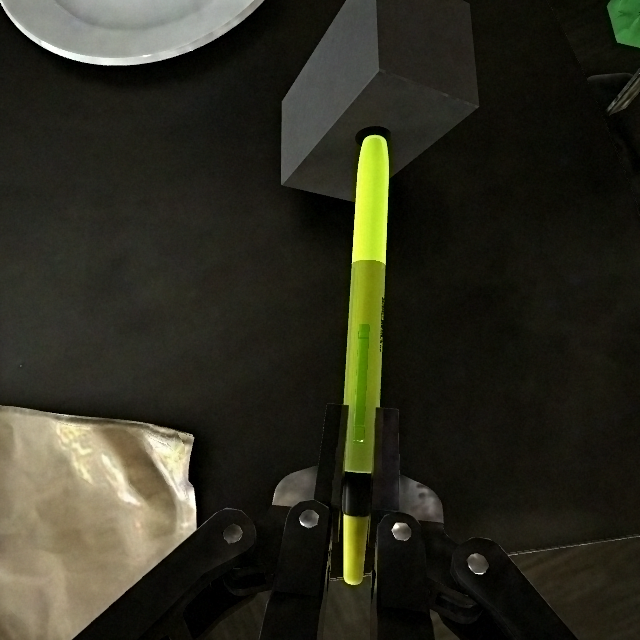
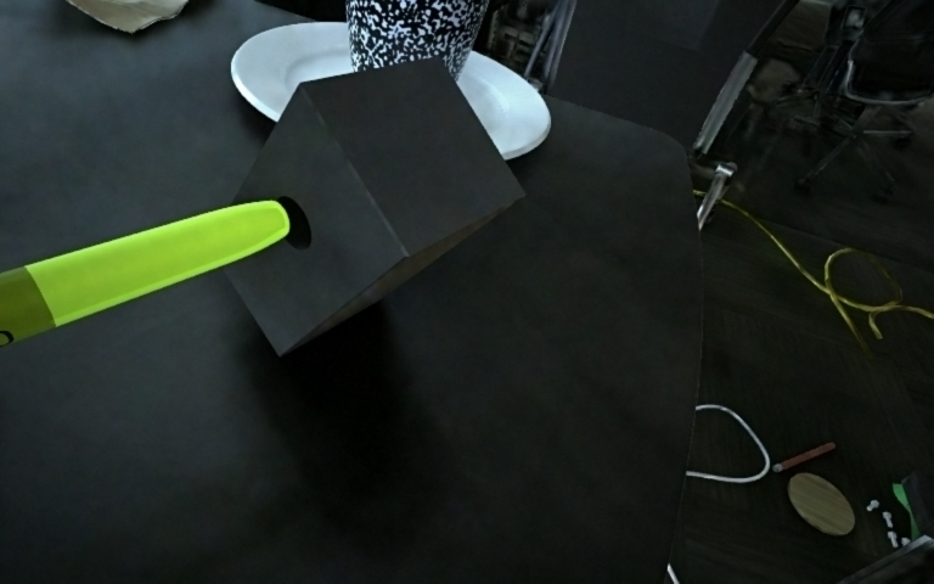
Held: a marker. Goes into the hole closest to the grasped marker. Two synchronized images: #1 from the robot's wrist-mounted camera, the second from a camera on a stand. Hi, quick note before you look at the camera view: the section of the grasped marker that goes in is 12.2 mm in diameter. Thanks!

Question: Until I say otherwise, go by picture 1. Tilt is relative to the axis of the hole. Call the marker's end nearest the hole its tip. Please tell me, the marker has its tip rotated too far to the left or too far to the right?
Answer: Too far to the right.
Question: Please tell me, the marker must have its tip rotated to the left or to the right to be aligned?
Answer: To the left.
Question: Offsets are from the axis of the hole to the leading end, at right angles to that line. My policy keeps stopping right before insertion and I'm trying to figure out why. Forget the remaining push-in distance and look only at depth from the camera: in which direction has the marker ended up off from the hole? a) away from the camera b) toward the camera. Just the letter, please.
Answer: b
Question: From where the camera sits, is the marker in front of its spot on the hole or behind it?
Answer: in front
